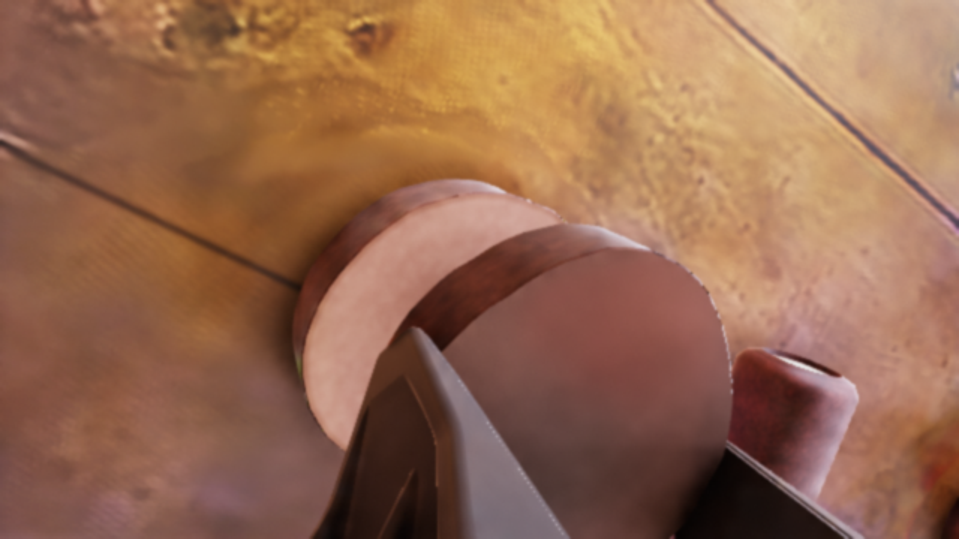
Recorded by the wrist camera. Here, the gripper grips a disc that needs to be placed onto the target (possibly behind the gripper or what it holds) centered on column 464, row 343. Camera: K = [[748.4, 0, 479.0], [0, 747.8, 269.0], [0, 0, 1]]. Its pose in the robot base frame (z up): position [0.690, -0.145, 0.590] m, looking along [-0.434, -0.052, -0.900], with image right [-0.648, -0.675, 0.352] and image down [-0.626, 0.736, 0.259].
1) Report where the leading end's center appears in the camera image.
(534, 387)
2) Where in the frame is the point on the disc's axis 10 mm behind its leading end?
(555, 412)
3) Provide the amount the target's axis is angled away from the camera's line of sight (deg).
29
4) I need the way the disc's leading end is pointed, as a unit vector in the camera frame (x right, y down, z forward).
[-0.31, -0.30, 0.90]
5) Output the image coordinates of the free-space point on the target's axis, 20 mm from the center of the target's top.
(499, 380)
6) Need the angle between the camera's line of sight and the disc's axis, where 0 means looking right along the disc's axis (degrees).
35
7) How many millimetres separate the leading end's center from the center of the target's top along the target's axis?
21.5 mm
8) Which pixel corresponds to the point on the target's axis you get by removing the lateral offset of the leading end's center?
(501, 383)
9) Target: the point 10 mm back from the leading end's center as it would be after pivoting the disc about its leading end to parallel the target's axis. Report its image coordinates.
(557, 409)
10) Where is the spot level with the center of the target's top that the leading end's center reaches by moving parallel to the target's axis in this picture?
(493, 348)
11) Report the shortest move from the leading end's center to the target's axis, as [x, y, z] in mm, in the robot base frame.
[6.1, 3.5, 0.0]
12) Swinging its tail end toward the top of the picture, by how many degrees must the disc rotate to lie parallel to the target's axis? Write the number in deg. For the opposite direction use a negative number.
+2
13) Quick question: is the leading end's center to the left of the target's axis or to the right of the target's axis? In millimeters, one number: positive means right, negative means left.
+6.7
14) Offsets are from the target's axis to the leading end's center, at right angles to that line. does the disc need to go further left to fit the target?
yes
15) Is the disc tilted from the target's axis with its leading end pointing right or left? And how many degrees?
2° right
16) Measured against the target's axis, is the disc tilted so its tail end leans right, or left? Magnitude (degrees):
2° left
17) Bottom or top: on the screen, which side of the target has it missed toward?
bottom
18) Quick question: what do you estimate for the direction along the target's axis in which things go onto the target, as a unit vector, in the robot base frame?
[0.00, 0.00, -1.00]
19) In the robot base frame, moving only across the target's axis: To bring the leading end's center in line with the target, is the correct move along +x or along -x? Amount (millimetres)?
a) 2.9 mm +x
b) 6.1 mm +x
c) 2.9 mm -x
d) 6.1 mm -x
b
